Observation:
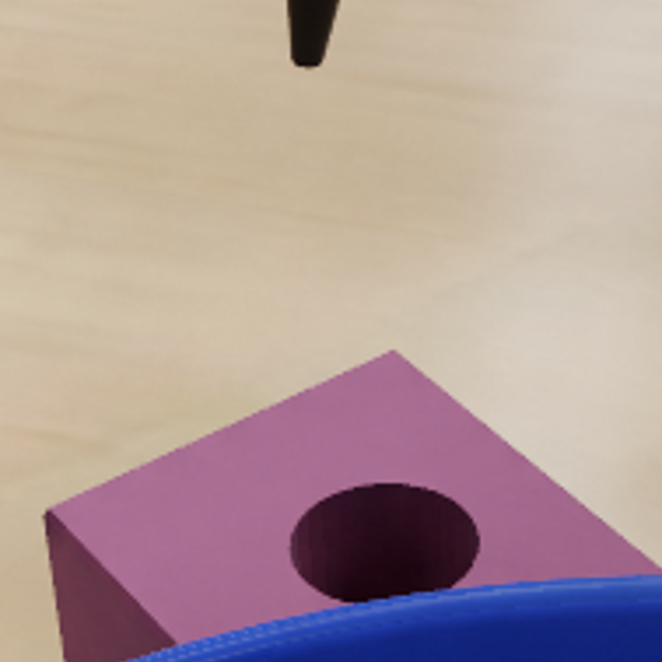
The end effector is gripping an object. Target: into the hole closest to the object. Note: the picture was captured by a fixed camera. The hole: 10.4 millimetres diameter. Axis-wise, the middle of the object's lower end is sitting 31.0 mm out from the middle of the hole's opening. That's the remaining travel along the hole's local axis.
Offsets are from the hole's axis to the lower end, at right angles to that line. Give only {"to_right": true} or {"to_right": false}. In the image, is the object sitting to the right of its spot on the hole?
{"to_right": false}
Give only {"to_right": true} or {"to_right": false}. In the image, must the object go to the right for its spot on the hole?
{"to_right": true}
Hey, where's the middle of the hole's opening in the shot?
[383, 543]
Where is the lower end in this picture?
[307, 58]
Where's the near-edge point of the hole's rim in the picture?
[386, 607]
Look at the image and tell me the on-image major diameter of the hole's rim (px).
190 px
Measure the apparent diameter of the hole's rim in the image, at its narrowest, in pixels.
123 px
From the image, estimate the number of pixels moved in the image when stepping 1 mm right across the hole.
18.2
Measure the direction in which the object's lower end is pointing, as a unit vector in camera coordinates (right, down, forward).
[0.04, 0.66, 0.75]
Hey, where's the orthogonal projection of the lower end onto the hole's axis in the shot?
[370, 55]
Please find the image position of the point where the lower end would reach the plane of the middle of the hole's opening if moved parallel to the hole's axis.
[330, 544]
